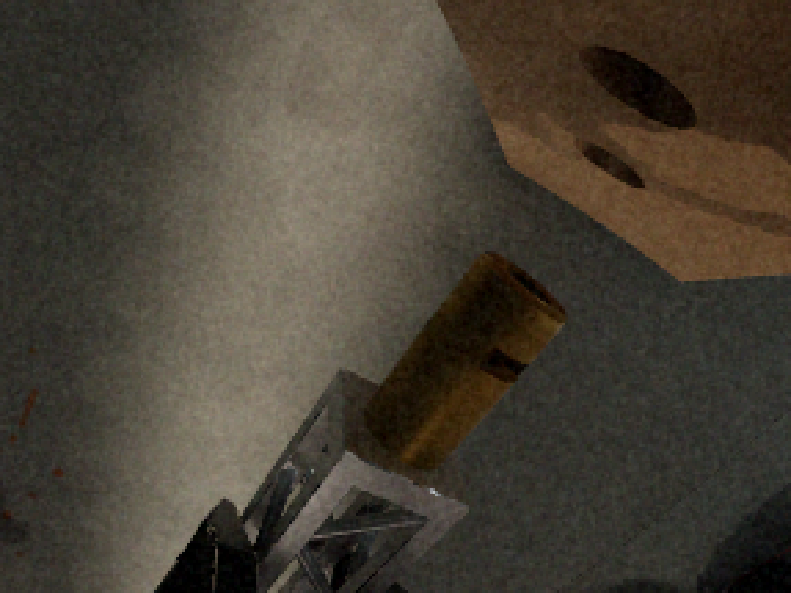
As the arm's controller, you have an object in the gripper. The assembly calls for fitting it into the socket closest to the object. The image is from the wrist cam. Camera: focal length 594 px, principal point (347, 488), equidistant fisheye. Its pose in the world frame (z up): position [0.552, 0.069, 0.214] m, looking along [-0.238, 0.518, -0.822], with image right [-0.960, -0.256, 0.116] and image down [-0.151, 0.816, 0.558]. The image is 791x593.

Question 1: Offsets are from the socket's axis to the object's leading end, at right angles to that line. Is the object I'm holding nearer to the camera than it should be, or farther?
It's nearer than it should be.
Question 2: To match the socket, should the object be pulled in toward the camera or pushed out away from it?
Pushed out
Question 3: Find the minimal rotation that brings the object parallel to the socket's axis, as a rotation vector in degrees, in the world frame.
[10, -2, 2]
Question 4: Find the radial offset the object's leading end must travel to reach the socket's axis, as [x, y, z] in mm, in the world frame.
[0.6, -0.2, -2.3]
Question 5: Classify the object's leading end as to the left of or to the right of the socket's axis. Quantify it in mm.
right, 2 mm
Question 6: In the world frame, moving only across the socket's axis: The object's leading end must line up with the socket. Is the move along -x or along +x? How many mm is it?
+x, 1 mm
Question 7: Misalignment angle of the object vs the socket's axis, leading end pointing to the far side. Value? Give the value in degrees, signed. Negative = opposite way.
-8.4
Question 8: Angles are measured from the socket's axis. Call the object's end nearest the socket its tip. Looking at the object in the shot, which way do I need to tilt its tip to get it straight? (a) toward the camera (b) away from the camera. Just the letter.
b
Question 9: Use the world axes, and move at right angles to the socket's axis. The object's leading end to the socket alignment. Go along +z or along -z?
-z
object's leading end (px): (528, 282)
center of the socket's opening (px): (637, 87)
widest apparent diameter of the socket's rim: 137 px
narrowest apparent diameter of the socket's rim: 44 px
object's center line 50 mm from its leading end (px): (338, 513)
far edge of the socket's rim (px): (627, 105)
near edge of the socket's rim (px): (650, 66)
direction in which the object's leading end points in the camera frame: [0.52, -0.64, -0.57]
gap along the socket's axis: 33 mm
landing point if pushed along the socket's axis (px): (650, 90)
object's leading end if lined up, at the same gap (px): (518, 275)
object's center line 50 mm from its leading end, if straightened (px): (348, 551)
